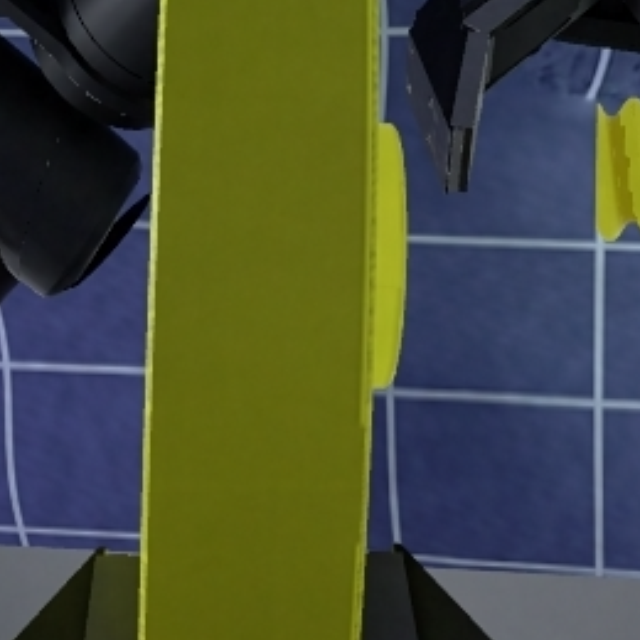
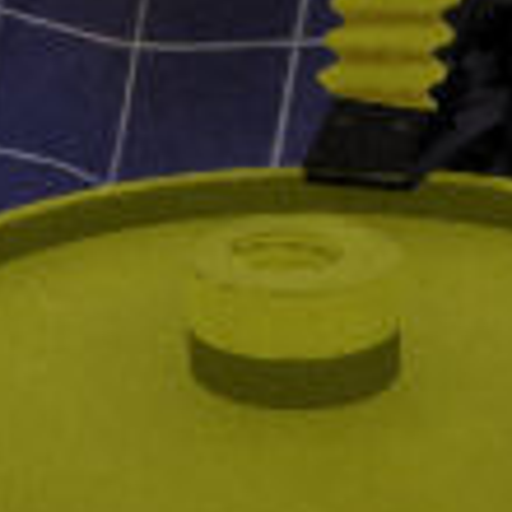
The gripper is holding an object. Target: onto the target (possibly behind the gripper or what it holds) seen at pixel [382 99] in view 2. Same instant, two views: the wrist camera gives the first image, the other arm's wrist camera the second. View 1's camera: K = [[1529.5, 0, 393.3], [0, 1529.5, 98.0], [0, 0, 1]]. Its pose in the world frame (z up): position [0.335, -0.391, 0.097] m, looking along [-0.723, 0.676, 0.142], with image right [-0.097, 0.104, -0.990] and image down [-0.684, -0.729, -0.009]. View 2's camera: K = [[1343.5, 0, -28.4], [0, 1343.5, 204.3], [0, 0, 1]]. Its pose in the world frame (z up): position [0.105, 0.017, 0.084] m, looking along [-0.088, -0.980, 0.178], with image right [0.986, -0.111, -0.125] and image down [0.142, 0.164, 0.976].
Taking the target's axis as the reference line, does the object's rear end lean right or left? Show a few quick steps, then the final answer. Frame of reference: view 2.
Leading end at [290, 251]
30 mm back along its center line: [293, 389]
If it were straight, that would be at [265, 397]
The difference has a component of 26.7 px right
At about 5.13 px/mm, that's 26.7 / 5.13 = 5.2 mm
Its rear end leans asin(5.2 / 30) = 10° that way, so its leading end points left
So: Right
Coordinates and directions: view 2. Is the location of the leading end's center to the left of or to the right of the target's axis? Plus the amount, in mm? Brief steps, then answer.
Leading end at [290, 251], target at [382, 99]
Gap along the axis ≈ 32.2 mm
Pushed straight on, it lands at [318, 88]
Its miss has a component of 64.9 px left
Scale that way ≈ 5.52 px/mm
Offset = 64.9 / 5.52 = 11.8 mm
So: Left, 11.8 mm
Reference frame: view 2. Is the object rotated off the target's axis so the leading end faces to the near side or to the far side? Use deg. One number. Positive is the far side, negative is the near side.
-11
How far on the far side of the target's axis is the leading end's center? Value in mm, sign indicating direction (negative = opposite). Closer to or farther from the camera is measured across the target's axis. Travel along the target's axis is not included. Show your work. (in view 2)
View 2: leading end at [290, 251], target at [382, 99]
View 1: leading end at [390, 254], target at [597, 169]
Let g be the gap along the axis, d the offset away from view 2's camera, and s the offset to the right in view 2
s ≈ -11.8 mm
In view 2 it looks 31.7 mm out along the axis: 1.0 g - 0.06 d = 31.7
In view 1 it looks 13.8 mm across the axis (down is positive): 0.64 d - 0.77 s = 13.8
Solving: g = 32.1 mm, d = 7.4 mm
So: 7.4
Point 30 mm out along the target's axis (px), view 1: [403, 166]
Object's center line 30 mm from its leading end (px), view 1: [197, 250]
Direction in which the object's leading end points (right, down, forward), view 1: [0.99, 0.03, 0.12]
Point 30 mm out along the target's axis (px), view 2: [353, 257]
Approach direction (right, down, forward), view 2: [0.12, -0.98, -0.18]
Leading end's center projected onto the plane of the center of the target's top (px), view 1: [596, 259]
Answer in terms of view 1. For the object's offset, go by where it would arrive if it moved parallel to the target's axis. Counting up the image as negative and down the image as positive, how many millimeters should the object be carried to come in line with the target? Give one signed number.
-13.8 mm
